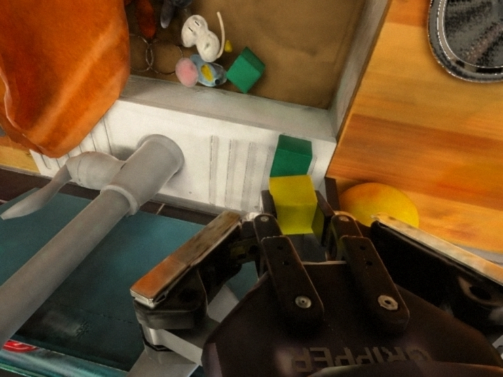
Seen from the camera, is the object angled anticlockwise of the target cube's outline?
Yes

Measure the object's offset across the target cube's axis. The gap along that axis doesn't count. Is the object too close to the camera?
No.

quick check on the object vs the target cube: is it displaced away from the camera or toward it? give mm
away from the camera, 3.7 mm

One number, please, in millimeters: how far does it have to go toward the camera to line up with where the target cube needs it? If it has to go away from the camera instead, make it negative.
+3.7 mm

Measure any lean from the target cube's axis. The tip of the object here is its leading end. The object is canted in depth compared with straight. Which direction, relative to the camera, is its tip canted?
Toward the camera

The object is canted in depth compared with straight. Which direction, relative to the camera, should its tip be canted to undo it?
Away from the camera

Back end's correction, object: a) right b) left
b

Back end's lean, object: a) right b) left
a
